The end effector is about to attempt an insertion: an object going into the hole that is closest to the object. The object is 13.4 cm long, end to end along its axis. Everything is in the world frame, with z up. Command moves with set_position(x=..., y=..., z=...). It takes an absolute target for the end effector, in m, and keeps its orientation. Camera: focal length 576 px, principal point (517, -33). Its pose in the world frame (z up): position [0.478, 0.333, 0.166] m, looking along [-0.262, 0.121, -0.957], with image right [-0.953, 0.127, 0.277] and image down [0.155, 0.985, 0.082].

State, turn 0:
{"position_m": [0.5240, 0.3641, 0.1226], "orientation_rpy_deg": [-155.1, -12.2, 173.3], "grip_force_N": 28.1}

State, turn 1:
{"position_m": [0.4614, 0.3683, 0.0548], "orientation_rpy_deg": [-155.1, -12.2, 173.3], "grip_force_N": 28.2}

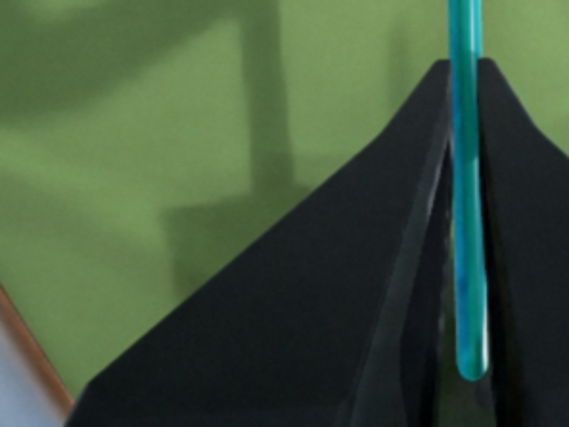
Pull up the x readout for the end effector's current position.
0.4614

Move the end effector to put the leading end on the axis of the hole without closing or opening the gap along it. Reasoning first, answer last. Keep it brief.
Now at [0.4614, 0.3683, 0.0548]
Move by [-0.0028, 0.0000, 0.0048]
x: 0.4614 - 0.0028 = 0.4586
y: 0.3683 + 0.0000 = 0.3683
z: 0.0548 + 0.0048 = 0.0596
So: set_position(x=0.4586, y=0.3683, z=0.0596)

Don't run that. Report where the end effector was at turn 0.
[0.5240, 0.3641, 0.1226]

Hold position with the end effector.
set_position(x=0.4614, y=0.3683, z=0.0548)

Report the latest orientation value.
[-155.1, -12.2, 173.3]
